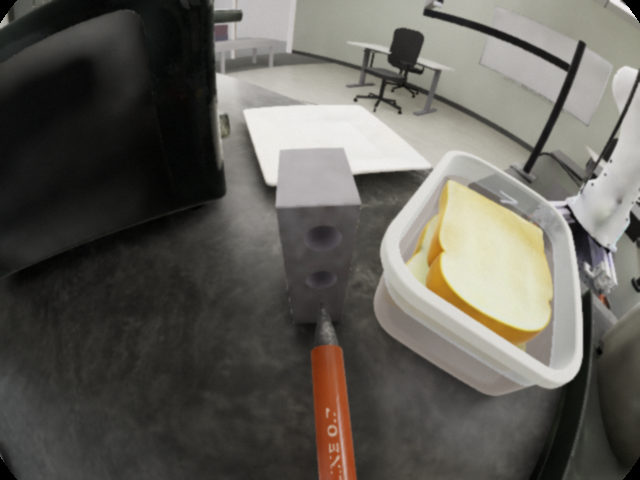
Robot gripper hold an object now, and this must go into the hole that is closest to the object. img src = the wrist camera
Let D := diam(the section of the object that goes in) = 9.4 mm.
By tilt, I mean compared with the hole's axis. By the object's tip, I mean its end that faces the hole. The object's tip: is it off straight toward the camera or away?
Away, by 4°.
